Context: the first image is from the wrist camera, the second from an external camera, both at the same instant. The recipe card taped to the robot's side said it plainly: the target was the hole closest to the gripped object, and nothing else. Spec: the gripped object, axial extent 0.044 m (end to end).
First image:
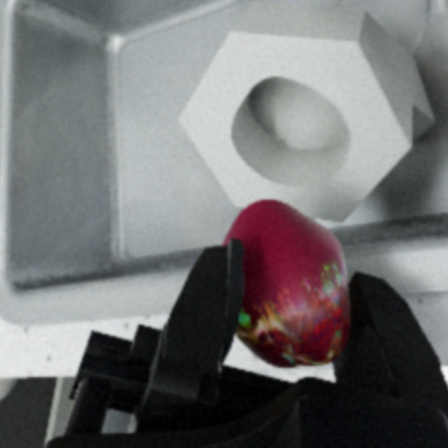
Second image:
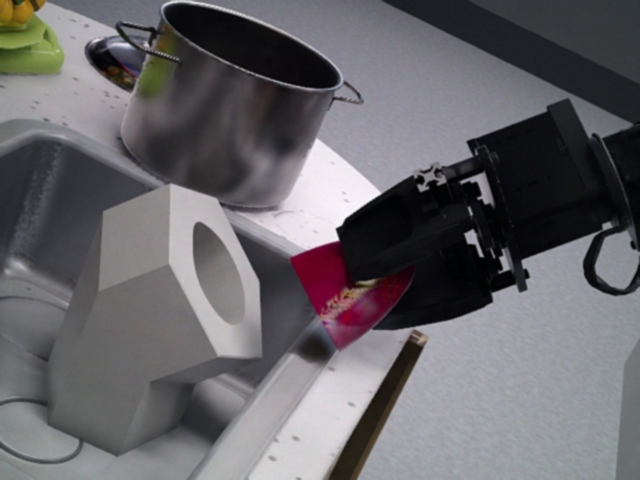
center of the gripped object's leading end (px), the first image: [279, 257]
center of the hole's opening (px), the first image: [289, 134]
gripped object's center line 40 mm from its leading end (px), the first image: [290, 342]
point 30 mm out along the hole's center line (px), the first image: [271, 182]
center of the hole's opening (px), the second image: [218, 273]
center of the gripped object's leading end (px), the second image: [314, 305]
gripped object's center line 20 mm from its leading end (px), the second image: [358, 281]
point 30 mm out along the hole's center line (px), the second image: [282, 248]
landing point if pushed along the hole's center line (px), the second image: [239, 333]
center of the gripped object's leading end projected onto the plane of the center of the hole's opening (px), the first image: [298, 194]
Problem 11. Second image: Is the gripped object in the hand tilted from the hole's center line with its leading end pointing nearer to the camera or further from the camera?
nearer
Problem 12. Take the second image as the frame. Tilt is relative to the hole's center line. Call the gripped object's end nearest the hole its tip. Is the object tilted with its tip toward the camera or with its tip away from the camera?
It's tilted 17° with its tip toward the camera.
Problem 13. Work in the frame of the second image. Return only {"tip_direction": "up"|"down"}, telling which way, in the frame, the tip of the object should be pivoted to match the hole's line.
{"tip_direction": "up"}
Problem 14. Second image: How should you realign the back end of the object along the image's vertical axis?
Tilt it down
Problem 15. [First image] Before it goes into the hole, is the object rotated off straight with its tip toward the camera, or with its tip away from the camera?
It's rotated with its tip away from the camera.
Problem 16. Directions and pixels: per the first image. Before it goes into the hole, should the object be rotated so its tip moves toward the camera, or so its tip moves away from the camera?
It should be rotated so its tip moves toward the camera.
